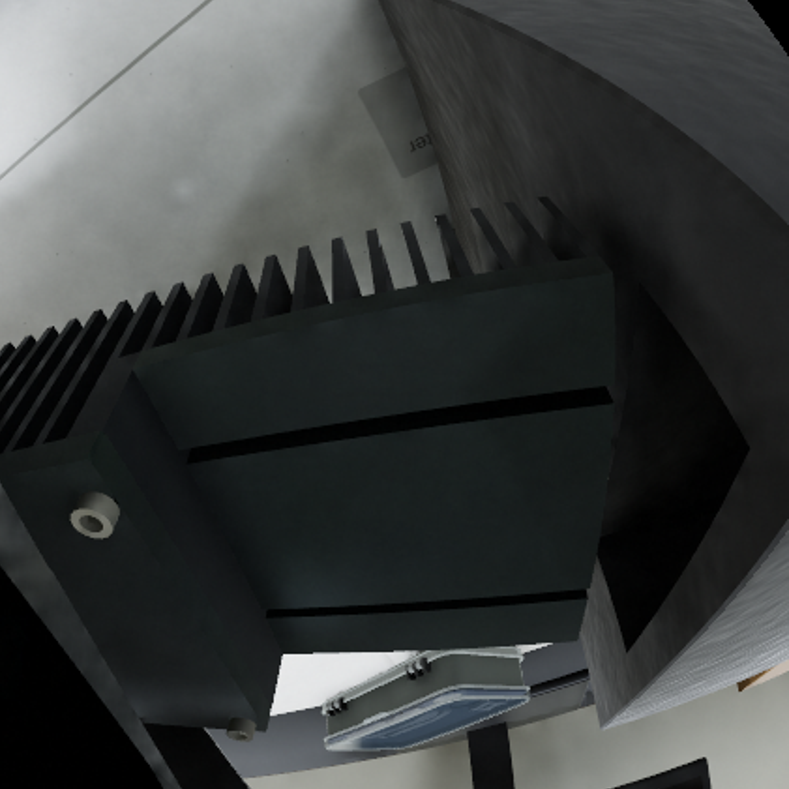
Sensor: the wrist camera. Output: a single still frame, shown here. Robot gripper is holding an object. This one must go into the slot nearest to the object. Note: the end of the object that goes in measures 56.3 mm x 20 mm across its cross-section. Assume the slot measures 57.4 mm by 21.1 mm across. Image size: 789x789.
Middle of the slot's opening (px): [646, 510]
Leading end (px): [585, 446]
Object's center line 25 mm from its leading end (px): [402, 468]
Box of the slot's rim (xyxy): [591, 281, 750, 653]
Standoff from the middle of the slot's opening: 0.77 cm
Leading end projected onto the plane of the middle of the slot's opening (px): [634, 430]
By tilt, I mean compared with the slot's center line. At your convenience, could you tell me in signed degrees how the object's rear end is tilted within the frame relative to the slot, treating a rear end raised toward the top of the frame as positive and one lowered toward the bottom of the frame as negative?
+10°
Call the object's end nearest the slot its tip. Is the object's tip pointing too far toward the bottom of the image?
Yes
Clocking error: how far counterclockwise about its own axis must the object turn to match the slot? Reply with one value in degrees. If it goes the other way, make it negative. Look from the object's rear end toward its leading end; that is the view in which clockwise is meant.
-14
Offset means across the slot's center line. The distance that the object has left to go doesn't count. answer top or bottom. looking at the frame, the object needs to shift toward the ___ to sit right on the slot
bottom
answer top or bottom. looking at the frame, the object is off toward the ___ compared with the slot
top
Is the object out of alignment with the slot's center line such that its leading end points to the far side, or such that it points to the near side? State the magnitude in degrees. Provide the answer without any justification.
5° to the near side
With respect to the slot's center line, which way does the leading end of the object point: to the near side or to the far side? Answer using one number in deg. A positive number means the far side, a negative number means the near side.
-5
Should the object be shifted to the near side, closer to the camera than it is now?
No
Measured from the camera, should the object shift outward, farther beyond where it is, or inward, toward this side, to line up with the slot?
Outward
